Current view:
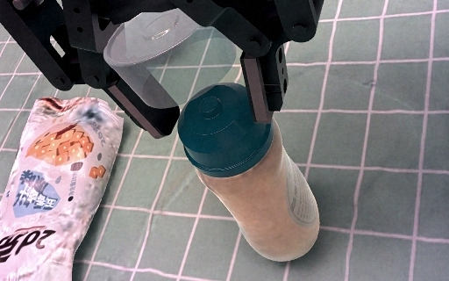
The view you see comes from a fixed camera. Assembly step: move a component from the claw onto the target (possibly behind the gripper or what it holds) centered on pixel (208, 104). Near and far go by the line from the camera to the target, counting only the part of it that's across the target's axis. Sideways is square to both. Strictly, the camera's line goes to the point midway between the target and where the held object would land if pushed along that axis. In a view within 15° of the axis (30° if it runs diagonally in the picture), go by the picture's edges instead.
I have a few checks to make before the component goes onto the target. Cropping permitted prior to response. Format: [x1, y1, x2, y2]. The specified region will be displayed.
[120, 0, 270, 150]
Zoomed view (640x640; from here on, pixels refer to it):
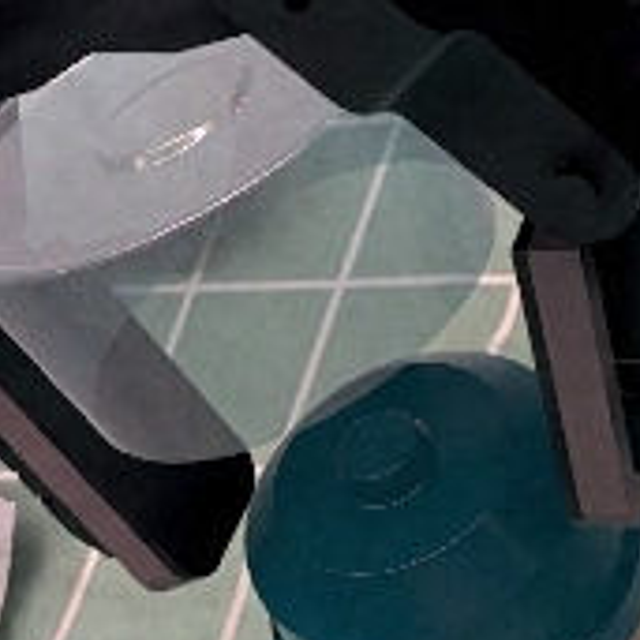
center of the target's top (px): (377, 444)
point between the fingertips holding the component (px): (413, 510)
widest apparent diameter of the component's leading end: 459 px
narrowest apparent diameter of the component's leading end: 214 px
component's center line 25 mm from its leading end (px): (171, 110)
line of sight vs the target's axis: 43 deg
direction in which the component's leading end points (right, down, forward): [0.43, 0.69, 0.59]
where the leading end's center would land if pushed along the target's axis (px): (377, 441)
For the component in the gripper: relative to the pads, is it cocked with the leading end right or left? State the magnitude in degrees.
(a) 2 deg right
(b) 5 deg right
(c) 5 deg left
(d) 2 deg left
a
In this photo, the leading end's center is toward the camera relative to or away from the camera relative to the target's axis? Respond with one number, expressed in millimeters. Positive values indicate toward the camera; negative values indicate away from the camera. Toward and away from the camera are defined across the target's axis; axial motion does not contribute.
0
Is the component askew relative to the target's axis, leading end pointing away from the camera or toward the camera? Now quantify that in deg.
toward, 15 deg
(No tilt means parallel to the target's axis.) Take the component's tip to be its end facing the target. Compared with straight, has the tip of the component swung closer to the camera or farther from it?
closer
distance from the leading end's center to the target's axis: 0 mm
